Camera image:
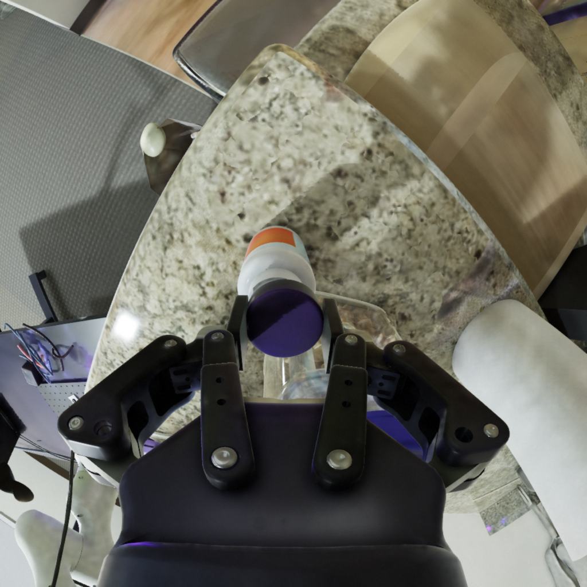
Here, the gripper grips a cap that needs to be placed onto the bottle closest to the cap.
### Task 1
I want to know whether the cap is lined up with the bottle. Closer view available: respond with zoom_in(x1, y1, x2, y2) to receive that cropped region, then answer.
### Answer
zoom_in(230, 260, 350, 380)
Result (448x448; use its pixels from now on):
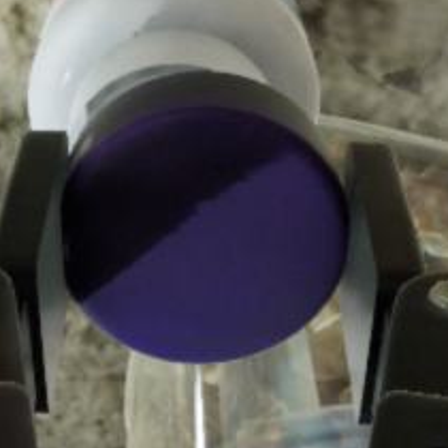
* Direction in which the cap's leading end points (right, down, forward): [-0.07, -0.42, 0.91]
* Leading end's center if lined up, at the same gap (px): (175, 197)
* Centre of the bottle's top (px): (174, 168)
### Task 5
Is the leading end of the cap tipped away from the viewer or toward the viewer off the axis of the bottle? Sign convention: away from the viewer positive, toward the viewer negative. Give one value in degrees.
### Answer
0
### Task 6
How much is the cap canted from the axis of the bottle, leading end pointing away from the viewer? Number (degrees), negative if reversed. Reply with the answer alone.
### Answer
0
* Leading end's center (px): (200, 197)
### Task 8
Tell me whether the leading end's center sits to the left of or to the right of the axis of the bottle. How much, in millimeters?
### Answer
Right, 3.7 mm
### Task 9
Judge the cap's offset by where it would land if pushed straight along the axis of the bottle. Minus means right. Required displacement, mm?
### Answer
3.7 mm
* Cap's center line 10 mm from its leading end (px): (203, 232)
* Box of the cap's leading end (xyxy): [62, 68, 336, 311]
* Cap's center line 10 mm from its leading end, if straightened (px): (202, 232)
